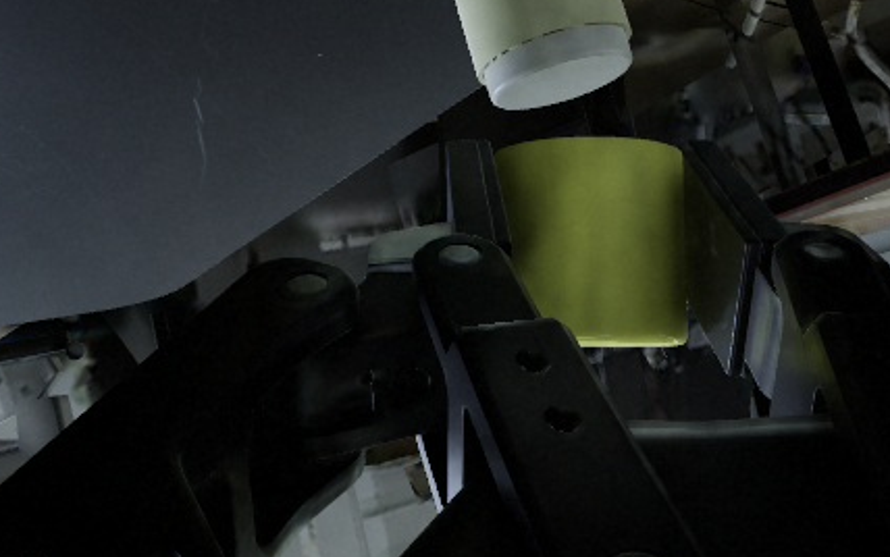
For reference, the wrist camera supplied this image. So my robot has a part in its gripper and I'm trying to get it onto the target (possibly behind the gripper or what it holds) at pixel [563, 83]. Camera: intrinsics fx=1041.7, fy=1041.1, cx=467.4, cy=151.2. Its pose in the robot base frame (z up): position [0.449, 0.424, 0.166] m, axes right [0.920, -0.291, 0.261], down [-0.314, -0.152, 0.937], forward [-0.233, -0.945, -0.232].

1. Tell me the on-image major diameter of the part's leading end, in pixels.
189 px
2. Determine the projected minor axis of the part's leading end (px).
38 px
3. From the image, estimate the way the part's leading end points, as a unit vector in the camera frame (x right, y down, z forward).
[0.01, -0.98, 0.21]
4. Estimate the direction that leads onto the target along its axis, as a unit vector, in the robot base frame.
[0.00, 0.00, -1.00]
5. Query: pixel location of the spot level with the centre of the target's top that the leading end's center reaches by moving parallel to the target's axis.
(562, 76)
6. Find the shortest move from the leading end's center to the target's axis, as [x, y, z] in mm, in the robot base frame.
[-0.8, -4.4, 0.0]
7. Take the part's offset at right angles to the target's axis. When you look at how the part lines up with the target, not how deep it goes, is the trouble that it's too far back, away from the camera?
No
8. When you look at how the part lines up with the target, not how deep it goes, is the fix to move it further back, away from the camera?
Yes
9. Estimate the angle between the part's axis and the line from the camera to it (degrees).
78°
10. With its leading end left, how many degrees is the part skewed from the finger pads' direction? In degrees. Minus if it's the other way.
-2
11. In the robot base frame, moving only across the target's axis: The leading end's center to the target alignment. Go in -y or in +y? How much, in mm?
-y, 4.4 mm
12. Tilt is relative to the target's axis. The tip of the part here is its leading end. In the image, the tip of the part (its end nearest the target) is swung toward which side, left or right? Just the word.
right
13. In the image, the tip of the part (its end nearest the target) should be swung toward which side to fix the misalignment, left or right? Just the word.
left
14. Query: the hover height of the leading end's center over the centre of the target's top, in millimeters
14.0 mm
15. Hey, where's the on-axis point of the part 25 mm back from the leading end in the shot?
(589, 313)
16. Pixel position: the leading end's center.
(586, 156)
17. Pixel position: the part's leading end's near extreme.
(580, 136)
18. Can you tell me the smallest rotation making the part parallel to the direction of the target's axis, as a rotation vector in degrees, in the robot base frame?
[3, 15, 0]
